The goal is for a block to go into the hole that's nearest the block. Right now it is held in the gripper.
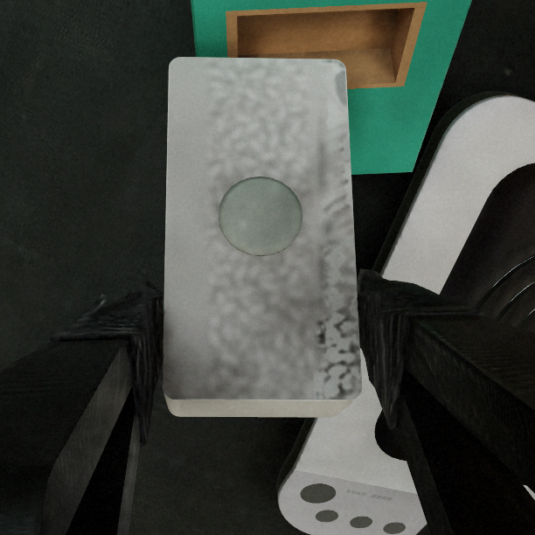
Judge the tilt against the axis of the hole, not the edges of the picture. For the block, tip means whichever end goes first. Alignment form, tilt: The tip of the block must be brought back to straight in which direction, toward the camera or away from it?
The tip must be brought back 8° away from the camera.
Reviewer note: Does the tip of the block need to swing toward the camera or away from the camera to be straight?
The tip needs to swing 8° away from the camera.
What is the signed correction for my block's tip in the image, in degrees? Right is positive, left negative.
-3°
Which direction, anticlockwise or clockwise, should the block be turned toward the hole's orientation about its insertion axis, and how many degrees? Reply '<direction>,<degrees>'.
anticlockwise,3
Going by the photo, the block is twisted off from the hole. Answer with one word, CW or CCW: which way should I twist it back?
CCW
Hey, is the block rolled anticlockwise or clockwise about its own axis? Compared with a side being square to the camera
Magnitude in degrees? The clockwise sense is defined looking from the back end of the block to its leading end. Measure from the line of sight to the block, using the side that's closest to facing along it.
4° clockwise
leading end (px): [254, 87]
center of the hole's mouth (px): [321, 51]
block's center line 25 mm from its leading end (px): [255, 193]
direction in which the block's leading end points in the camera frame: [0.00, -0.97, 0.25]
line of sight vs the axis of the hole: 47°
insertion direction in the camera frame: [-0.04, -0.92, 0.39]
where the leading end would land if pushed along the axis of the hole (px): [252, 56]
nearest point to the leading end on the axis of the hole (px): [324, 82]
